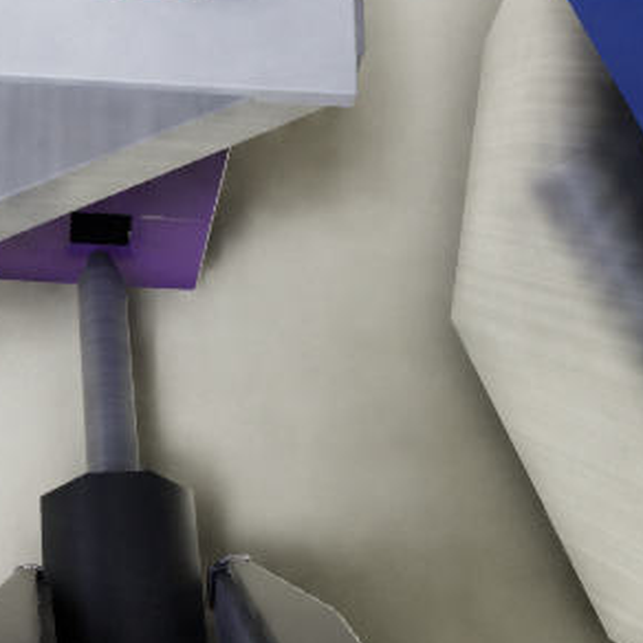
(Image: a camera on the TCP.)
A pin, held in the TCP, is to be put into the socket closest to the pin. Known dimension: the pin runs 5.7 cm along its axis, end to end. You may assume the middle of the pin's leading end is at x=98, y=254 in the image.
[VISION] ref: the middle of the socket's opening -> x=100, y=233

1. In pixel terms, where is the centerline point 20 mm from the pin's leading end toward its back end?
x=109, y=420
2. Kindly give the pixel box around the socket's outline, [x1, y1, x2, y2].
[69, 214, 132, 251]
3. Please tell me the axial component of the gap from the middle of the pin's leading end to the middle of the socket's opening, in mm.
1
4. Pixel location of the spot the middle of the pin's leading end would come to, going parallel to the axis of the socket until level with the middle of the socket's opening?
x=99, y=242
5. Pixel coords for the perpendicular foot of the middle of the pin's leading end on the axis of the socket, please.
x=99, y=245
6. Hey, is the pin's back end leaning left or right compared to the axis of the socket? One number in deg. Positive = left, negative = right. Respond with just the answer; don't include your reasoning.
-5
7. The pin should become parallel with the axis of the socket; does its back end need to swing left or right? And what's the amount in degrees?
5° left
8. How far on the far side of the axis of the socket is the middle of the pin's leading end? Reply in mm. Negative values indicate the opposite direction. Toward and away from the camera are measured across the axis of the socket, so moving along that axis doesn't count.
2
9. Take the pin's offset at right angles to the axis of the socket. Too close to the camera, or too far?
Too far.
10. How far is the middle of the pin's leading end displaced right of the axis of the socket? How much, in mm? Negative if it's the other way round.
0
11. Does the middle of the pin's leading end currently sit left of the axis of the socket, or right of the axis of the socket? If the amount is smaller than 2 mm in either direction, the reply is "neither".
neither
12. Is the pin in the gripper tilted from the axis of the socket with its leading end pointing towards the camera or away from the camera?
Away
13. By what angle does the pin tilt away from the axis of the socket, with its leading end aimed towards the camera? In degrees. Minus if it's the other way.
-6
